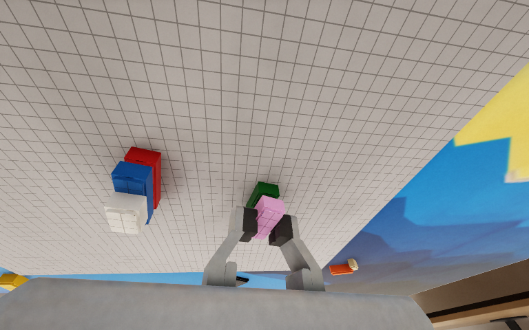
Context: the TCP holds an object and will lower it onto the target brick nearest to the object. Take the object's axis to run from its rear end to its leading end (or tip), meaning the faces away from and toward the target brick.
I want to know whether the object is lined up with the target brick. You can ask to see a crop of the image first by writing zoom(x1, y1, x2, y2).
zoom(200, 150, 300, 250)
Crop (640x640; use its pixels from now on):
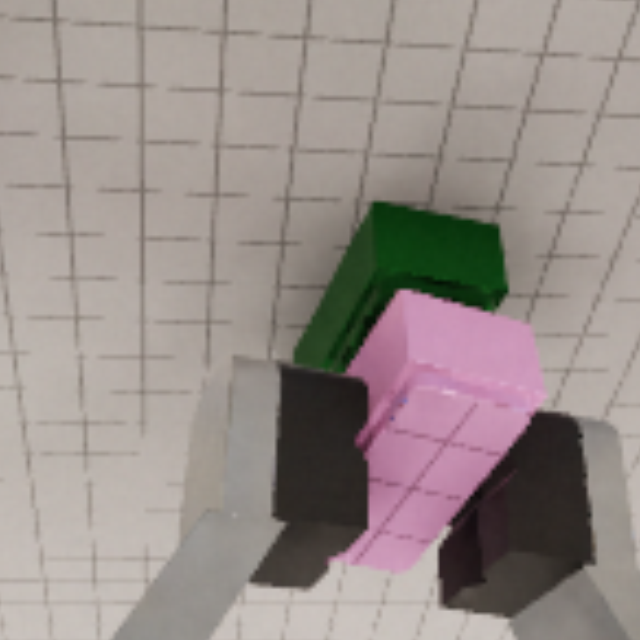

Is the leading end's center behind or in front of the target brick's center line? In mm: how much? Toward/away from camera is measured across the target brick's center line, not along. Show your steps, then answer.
Leading end at (401, 399), target brick at (395, 374)
Gap along the axis ≈ 5.2 mm
Pushed straight on, it lands at (399, 360)
Its miss has a component of 13.8 px toward the viewer
Scale that way ≈ 4.9 px/mm
Offset = 13.8 / 4.9 = 2.8 mm
Final answer: 2.8 mm in front

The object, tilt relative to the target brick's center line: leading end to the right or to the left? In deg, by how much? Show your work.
Leading end at (401, 399)
10 mm back along its center line: (410, 475)
If it were straight, that would be at (406, 482)
The difference has a component of 3.7 px to the right
At about 9.5 px/mm, that's 3.7 / 9.5 = 0.4 mm
Its rear end leans asin(0.4 / 10) = 2° that way, so its leading end points to the left
Final answer: 2° left

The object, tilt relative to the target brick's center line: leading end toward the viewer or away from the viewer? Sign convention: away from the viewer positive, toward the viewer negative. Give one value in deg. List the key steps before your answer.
Leading end at (401, 399)
10 mm back along its center line: (410, 475)
If it were straight, that would be at (406, 482)
The difference has a component of 5.8 px toward the viewer
At about 4.76 px/mm, that's 5.8 / 4.76 = 1.2 mm
Its rear end leans asin(1.2 / 10) = 7° that way, so its leading end points away from the viewer
Final answer: 7

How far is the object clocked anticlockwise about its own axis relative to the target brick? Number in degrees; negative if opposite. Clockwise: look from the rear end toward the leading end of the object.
-6

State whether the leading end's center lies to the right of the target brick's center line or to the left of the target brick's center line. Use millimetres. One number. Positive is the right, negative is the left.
0.5
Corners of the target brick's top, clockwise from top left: (382, 289), (501, 310), (406, 447), (299, 432)
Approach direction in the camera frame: [-0.06, -0.69, 0.72]
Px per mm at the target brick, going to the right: 8.6
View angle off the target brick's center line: 57°
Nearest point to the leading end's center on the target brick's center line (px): (398, 413)
